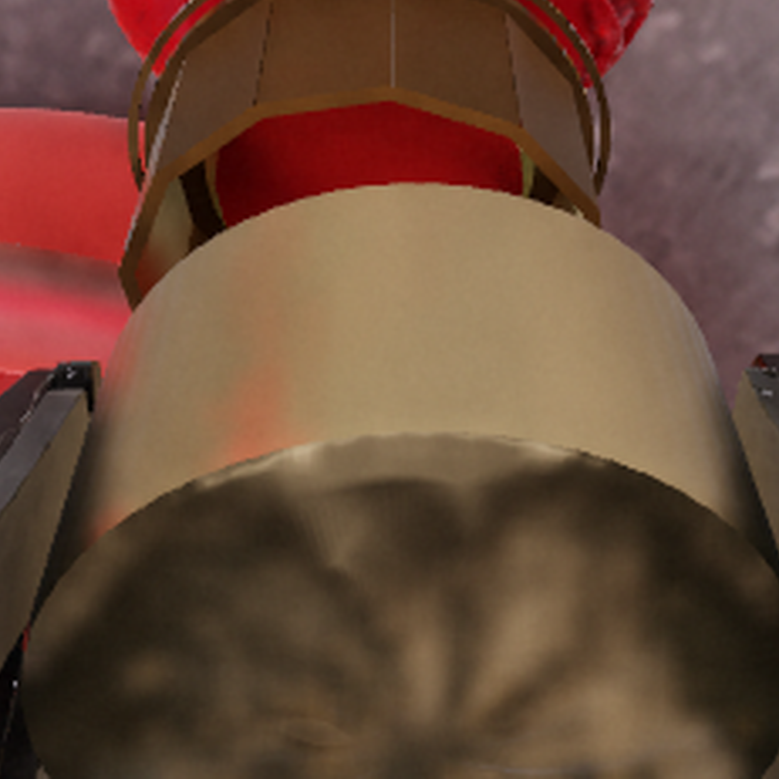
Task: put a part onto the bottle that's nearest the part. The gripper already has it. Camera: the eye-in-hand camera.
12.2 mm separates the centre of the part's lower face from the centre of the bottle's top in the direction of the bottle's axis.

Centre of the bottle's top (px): [368, 290]
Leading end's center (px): [410, 425]
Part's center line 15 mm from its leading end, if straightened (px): [412, 608]
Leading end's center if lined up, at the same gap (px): [365, 404]
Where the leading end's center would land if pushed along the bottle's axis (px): [409, 310]
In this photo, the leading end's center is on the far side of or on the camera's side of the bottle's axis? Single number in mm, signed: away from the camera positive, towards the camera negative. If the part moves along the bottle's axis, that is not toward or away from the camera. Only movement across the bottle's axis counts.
+2.3
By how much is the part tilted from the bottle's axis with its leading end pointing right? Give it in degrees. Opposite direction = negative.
-0.3
